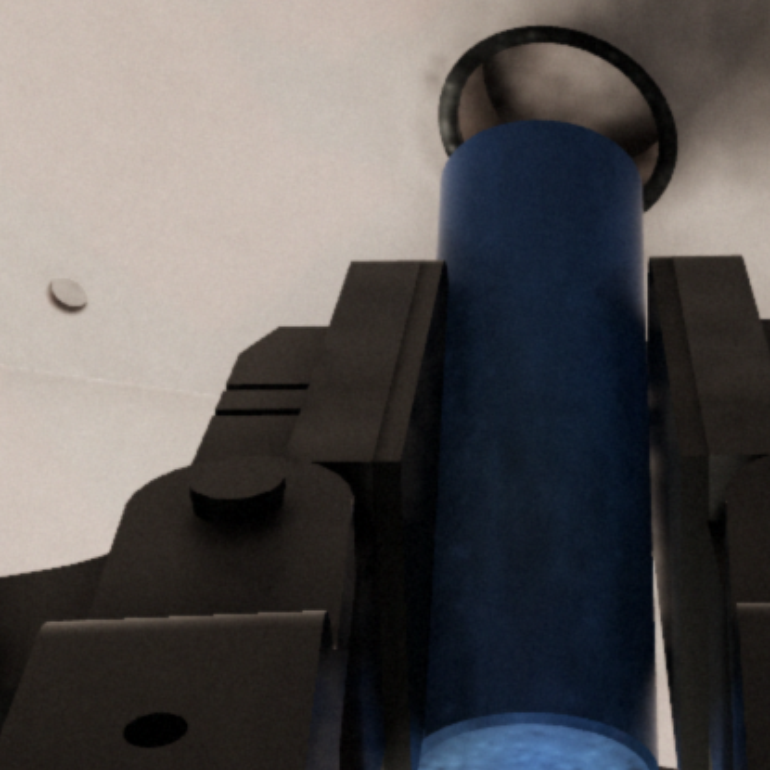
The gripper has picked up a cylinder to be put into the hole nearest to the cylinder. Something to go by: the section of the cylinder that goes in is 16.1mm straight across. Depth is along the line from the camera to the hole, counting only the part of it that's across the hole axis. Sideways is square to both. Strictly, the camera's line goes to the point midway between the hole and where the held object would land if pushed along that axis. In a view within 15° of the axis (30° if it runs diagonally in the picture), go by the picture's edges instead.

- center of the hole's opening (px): (556, 132)
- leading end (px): (541, 182)
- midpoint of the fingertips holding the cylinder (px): (549, 422)
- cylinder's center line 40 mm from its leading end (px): (535, 644)
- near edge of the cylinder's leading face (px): (576, 118)
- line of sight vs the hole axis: 35°
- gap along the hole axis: 4.7 mm
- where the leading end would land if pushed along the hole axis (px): (555, 150)
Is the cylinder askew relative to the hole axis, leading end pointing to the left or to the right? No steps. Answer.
left
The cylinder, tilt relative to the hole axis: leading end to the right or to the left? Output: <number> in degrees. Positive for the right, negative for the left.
-17
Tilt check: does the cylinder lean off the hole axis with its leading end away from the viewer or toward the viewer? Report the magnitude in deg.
toward, 11°
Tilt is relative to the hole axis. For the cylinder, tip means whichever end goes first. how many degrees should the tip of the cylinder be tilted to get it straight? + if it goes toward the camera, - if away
-11°
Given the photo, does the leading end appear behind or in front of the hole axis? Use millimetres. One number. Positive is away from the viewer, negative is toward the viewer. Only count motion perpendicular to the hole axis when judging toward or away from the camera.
1.6
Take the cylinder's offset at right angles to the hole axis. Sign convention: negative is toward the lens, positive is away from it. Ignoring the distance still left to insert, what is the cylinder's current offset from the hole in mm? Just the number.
1.6
